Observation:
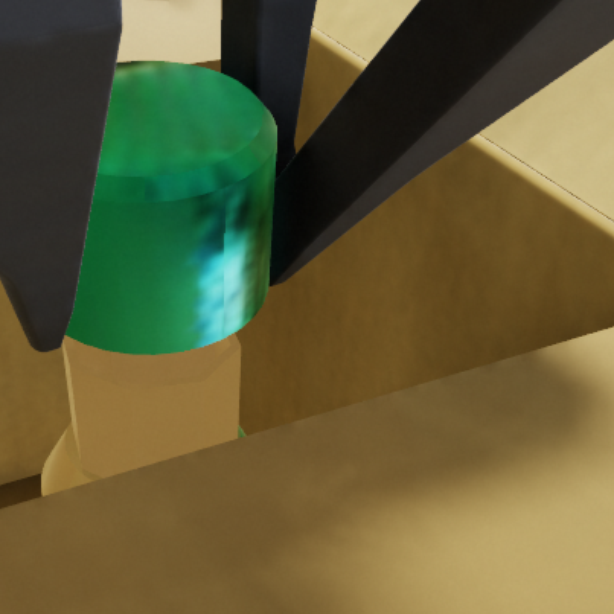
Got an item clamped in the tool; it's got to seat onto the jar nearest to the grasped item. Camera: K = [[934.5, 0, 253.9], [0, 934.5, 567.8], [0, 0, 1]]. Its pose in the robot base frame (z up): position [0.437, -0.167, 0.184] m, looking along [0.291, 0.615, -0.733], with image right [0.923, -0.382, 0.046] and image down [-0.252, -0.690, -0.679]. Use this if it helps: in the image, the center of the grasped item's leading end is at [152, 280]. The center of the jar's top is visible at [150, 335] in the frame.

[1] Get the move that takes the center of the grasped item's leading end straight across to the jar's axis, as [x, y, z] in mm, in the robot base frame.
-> [0.2, 2.5, 0.0]
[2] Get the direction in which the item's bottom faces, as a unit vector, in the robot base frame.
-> [0.06, 0.08, -1.00]
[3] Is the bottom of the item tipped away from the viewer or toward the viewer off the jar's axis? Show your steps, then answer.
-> If it were straight, the item would be seen about 60° from end-on
It's seen about 55° from end-on
Its upper end leans 60 - 55 = 5° toward the viewer, so its bottom points away from the viewer
So: away
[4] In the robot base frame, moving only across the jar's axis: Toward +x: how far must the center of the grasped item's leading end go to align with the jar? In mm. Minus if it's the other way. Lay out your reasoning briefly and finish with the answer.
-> Move to the right ≈ -0.6 mm, along [0.96, -0.29, 0.00]
Move away from the viewer ≈ 2.5 mm, along [0.29, 0.96, 0.00]
x: -0.6 × 0.96 + 2.5 × 0.29 = 0.1 mm
So: 0.1
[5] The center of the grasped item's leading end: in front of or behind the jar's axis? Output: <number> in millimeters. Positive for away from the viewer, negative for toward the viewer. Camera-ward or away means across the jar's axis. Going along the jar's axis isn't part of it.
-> -2.5
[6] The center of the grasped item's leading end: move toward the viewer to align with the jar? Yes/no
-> no
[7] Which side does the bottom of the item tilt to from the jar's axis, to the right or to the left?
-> right
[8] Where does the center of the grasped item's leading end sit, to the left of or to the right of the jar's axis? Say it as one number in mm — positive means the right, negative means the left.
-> 0.6
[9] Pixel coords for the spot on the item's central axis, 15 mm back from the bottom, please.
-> [144, 177]
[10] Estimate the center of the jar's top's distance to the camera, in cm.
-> 14.2 cm
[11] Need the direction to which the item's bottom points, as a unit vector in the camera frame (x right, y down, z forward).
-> [-0.02, 0.61, 0.79]
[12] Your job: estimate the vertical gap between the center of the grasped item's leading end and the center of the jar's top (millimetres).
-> 10.4
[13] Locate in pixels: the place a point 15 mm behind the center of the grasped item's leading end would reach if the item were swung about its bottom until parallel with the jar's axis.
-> [148, 172]
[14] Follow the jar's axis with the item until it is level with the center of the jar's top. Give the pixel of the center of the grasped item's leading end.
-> [154, 345]
